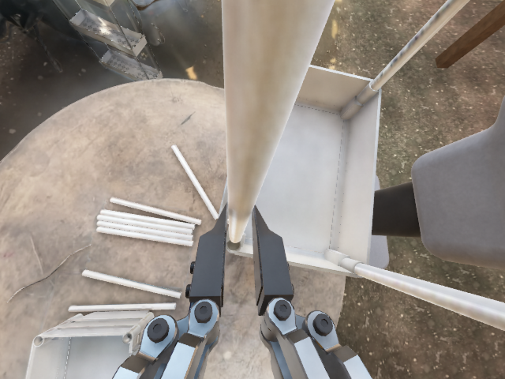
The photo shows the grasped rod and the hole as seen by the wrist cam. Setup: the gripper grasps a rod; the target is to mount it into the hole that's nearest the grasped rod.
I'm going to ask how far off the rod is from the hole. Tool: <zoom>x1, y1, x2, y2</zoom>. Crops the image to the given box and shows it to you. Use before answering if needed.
<zoom>180, 190, 280, 290</zoom>
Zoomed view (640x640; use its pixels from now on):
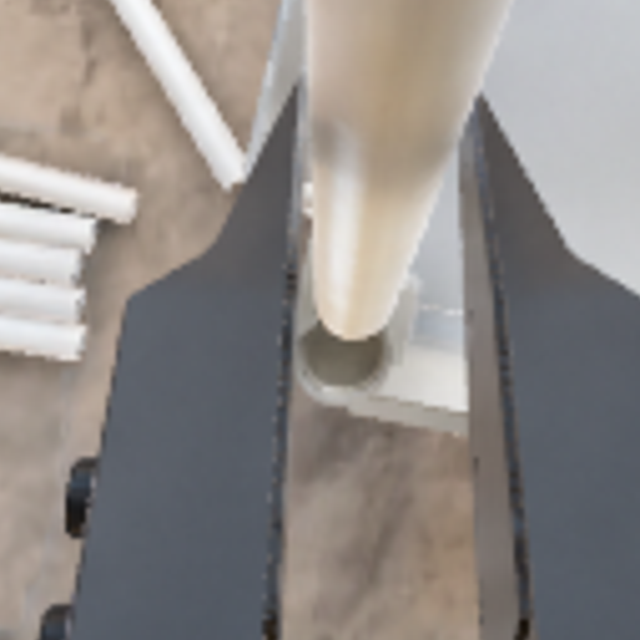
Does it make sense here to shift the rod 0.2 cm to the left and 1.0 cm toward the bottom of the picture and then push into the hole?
Not yet. Swing the rod's rear end 10° toward the bottom of the picture, pivoting on its leading end. Then make that move, and push it straight in.
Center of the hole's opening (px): (341, 353)
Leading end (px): (355, 298)
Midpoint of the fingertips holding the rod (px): (384, 57)
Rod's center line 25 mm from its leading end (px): (358, 276)
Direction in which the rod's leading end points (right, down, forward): [-0.10, 0.36, 0.93]
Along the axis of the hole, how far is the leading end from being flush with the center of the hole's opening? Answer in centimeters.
Can't tell exactly from nearly end-on: probably 0 to 0.7 cm. A look from the side would help.
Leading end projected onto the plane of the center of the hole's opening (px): (355, 297)
